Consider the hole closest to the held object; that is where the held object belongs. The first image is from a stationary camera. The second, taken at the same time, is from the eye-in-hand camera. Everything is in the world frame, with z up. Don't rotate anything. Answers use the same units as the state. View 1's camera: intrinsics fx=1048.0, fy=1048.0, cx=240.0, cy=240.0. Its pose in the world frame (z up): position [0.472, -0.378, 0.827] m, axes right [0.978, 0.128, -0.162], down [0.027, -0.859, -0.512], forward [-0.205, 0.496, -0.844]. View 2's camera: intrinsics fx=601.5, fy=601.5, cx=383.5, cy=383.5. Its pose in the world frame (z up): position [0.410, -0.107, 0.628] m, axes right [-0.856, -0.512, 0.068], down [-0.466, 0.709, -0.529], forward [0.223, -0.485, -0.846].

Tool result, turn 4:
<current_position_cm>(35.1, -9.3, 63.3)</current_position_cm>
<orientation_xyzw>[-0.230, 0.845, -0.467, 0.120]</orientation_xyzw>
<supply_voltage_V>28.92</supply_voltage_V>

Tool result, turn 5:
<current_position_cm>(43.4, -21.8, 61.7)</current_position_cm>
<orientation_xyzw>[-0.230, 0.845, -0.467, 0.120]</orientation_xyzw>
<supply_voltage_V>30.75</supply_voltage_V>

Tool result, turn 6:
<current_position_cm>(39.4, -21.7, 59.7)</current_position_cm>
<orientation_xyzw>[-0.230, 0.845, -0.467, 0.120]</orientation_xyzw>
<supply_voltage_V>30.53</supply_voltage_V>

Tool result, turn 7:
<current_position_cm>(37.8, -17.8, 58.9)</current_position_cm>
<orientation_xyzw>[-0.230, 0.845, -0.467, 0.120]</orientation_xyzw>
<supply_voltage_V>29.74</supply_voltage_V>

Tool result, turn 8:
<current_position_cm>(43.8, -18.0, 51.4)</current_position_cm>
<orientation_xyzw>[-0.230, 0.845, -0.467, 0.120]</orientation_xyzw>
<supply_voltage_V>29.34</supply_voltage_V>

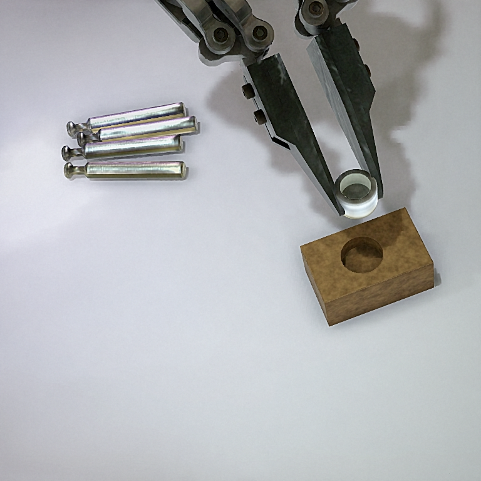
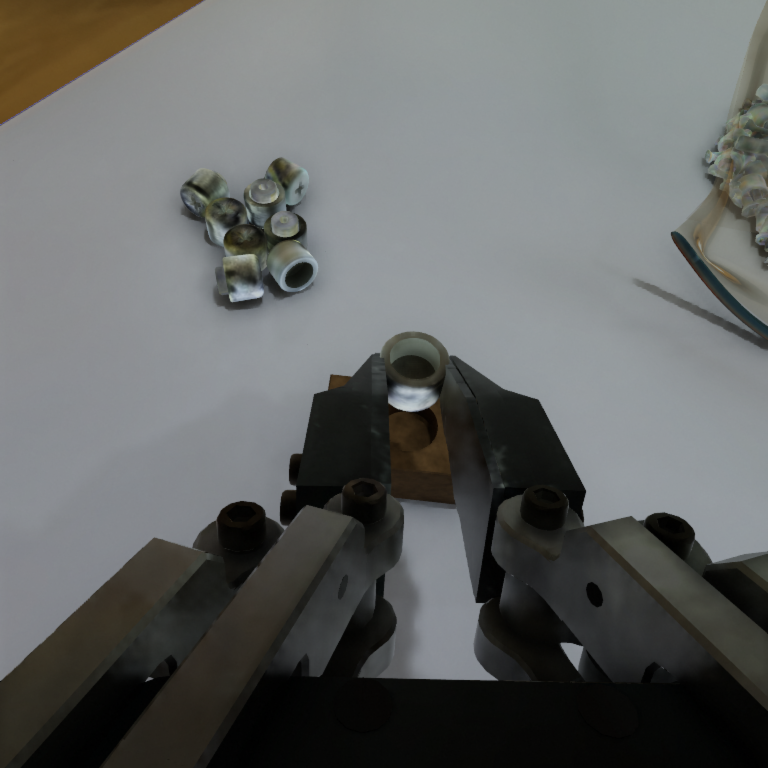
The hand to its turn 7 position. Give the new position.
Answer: (37.8, -17.8, 58.9)

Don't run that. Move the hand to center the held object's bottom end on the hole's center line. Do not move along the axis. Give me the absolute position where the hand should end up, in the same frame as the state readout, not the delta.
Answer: (43.8, -18.5, 51.4)

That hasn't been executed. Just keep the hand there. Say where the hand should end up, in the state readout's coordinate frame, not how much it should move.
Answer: (43.8, -18.0, 51.4)

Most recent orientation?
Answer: [-0.230, 0.845, -0.467, 0.120]
